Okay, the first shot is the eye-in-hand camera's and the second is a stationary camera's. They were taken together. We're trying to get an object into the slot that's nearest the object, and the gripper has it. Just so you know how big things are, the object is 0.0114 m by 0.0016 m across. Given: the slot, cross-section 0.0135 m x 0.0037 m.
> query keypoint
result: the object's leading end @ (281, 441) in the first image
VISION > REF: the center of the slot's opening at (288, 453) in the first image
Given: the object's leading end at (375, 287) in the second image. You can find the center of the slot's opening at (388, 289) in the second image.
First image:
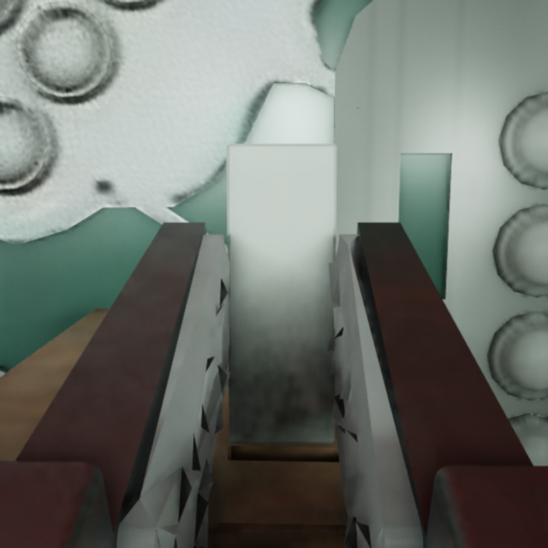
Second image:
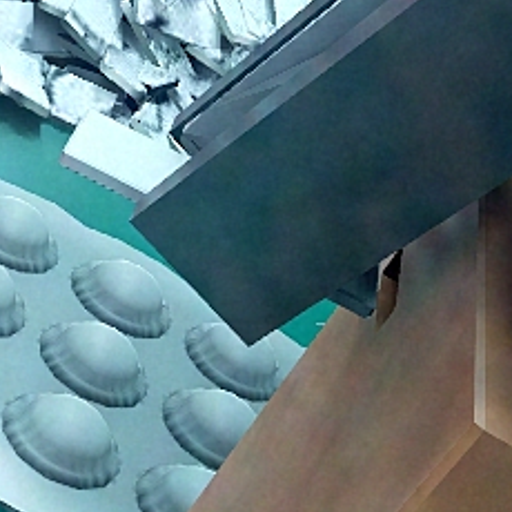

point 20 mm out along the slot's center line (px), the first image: (290, 273)
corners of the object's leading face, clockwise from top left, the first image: (230, 439), (333, 438), (334, 444), (229, 444)
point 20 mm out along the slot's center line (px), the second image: (206, 185)
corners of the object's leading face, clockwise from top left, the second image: (381, 254), (376, 308), (367, 321), (373, 267)
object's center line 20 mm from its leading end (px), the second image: (186, 191)
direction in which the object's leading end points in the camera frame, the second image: [0.89, 0.45, 0.02]
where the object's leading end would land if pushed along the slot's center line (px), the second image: (387, 294)
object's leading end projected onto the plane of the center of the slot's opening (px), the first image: (281, 453)
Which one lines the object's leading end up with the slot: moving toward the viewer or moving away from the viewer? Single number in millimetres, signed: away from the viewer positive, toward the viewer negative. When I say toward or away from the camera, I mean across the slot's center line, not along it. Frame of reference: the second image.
0.6
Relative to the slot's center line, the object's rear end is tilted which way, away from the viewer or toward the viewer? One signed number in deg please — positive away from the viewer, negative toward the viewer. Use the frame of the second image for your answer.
0.5
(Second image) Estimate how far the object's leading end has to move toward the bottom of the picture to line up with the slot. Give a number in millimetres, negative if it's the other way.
-0.5
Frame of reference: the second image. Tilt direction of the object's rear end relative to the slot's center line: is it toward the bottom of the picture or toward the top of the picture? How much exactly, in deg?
2.8° down
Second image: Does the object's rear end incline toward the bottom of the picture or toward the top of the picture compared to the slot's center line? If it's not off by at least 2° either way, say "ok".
down
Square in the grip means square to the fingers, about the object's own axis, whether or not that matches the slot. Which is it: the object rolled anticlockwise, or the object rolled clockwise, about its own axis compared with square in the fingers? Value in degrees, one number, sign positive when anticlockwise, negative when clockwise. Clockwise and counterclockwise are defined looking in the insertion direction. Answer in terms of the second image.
1.5
